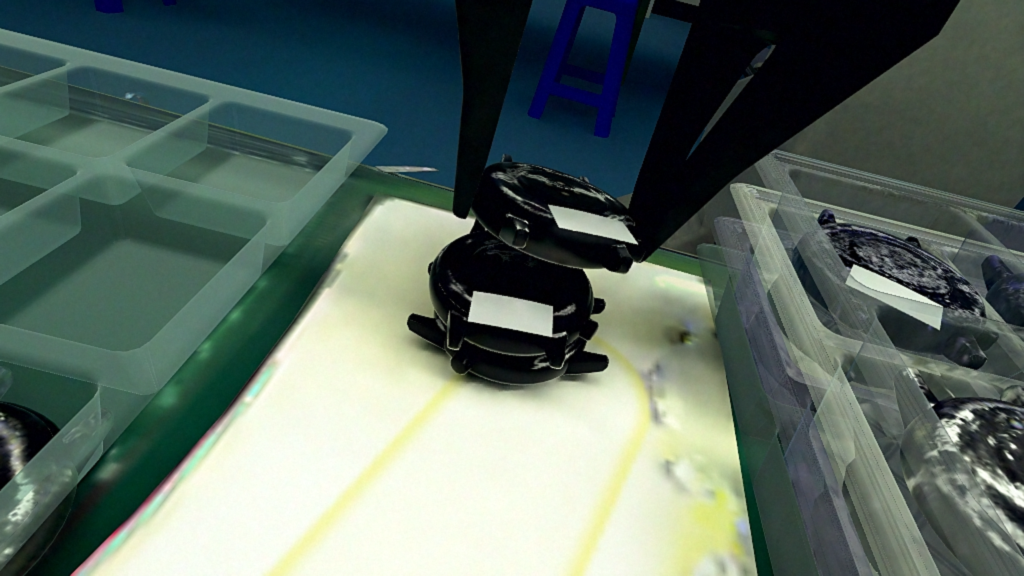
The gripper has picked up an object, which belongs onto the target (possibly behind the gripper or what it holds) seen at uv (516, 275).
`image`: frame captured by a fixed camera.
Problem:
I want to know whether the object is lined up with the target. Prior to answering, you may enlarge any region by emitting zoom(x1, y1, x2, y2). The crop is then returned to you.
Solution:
zoom(380, 120, 720, 460)
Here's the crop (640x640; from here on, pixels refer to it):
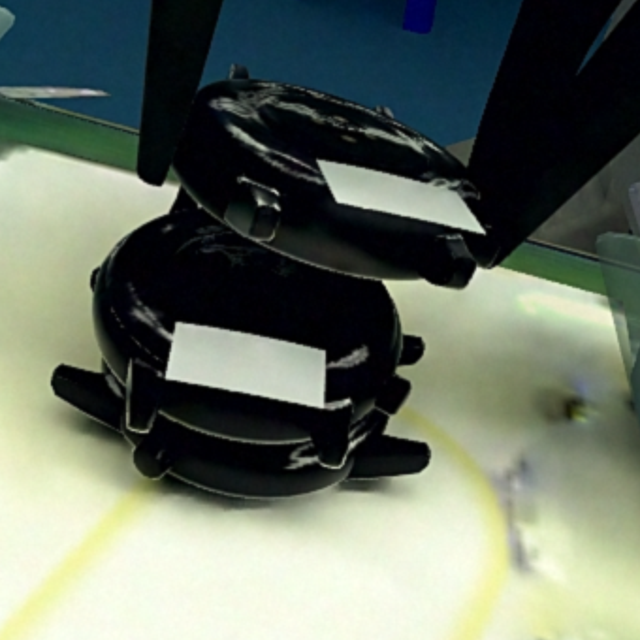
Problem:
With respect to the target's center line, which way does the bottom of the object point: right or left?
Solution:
Left
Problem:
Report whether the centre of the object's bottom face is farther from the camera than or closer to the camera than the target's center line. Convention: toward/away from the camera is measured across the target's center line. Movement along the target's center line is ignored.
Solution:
Farther
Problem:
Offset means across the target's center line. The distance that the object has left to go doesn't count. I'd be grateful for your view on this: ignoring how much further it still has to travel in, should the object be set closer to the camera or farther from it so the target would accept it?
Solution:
closer
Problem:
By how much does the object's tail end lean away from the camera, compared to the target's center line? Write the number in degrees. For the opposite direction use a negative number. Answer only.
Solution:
10.0
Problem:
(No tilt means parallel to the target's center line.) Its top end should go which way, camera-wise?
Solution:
Toward the camera.
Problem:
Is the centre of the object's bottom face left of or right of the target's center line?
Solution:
Right
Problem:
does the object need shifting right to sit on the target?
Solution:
no
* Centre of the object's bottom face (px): (315, 206)
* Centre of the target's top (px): (257, 293)
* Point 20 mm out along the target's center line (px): (288, 169)
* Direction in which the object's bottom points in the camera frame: [-0.30, 0.83, 0.47]
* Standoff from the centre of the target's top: 8.9 mm
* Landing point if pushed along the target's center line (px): (301, 256)
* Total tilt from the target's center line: 11.1°
